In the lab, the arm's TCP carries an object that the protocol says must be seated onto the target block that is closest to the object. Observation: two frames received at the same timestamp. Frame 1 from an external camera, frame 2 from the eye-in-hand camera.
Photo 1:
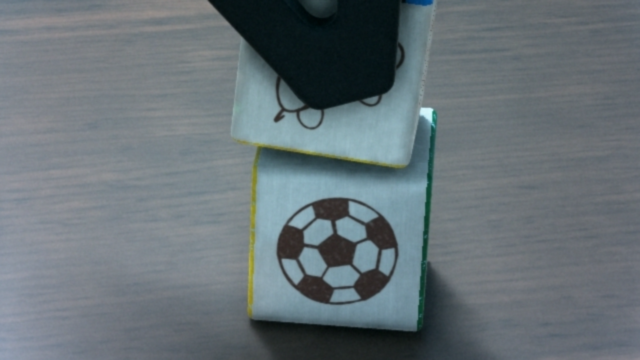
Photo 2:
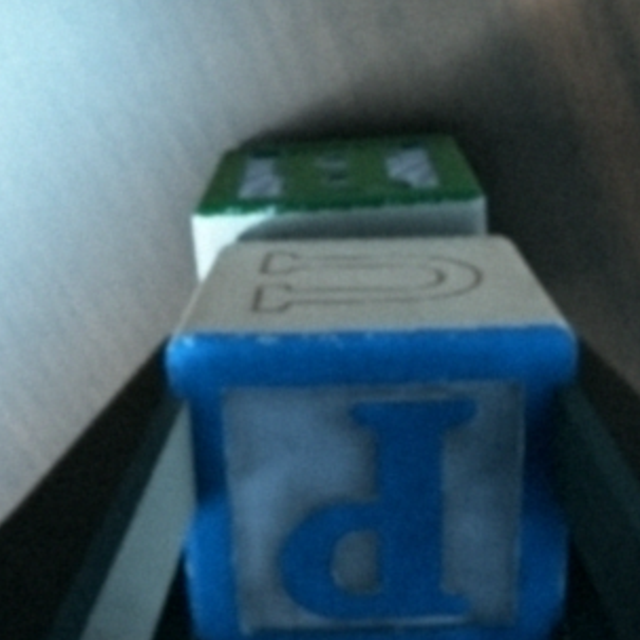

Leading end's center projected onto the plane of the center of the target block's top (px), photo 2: (366, 366)

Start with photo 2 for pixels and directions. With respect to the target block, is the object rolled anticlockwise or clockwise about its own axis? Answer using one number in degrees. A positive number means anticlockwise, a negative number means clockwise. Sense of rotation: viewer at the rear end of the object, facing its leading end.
-3

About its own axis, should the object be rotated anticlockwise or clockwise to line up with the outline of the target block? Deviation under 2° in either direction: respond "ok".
Anticlockwise
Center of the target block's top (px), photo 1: (347, 134)
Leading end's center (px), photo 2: (367, 377)
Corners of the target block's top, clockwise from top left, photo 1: (268, 94), (438, 105), (433, 177), (251, 164)
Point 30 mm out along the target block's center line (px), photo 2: (353, 486)

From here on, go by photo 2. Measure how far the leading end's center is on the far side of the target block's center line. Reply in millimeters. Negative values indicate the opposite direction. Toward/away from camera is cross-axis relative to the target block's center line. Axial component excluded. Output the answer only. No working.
3.4

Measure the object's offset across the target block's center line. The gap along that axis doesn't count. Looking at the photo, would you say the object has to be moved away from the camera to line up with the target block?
No
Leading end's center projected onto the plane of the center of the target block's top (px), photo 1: (327, 136)
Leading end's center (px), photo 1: (328, 122)

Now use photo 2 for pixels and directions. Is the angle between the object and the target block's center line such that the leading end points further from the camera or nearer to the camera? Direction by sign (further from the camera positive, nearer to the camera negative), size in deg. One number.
4

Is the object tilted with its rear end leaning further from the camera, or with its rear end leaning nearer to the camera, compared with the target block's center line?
Nearer
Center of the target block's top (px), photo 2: (347, 339)
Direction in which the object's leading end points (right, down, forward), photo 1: [-0.12, 0.90, 0.43]
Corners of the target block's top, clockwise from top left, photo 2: (190, 210), (484, 190), (491, 451), (223, 470)
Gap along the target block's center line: 2.8 mm
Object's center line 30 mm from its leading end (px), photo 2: (375, 514)

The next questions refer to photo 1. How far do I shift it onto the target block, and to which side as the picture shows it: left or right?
3.5 mm to the right
